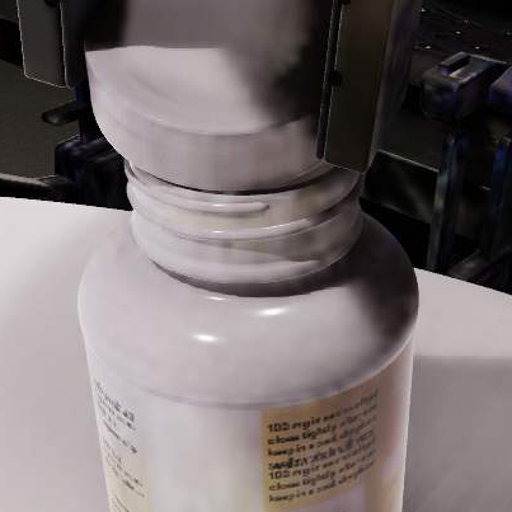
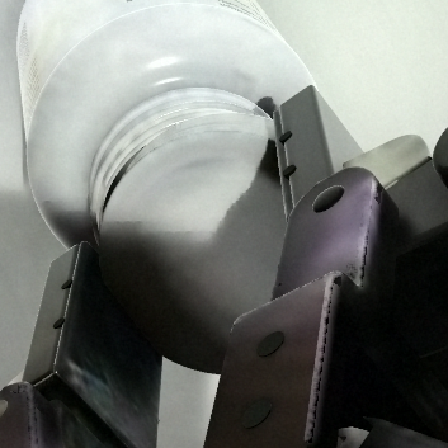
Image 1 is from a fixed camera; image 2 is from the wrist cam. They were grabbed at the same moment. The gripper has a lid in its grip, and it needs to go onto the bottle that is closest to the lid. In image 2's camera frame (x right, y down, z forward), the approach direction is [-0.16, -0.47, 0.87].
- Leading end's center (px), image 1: (227, 90)
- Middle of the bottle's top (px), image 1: (245, 141)
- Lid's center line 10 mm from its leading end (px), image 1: (225, 37)
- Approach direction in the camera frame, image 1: [-0.03, 0.79, 0.61]
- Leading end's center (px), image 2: (233, 234)
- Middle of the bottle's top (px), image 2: (204, 220)
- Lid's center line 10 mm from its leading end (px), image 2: (225, 255)
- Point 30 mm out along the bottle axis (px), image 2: (241, 316)
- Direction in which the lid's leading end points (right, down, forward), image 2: [0.15, -0.31, 0.94]
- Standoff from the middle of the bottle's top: 7 mm
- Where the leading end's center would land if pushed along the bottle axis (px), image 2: (224, 215)
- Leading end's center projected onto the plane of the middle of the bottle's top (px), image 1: (229, 134)
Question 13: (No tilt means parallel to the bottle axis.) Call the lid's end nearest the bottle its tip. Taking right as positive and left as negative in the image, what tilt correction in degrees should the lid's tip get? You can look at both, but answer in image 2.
-13°
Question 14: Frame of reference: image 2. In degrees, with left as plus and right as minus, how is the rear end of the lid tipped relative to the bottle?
+13°
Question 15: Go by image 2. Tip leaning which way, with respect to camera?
Away from the camera.
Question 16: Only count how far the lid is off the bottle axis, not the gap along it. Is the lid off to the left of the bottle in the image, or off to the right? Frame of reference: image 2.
It's off to the right.
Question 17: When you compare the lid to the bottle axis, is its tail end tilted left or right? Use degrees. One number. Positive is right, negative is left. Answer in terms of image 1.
+1
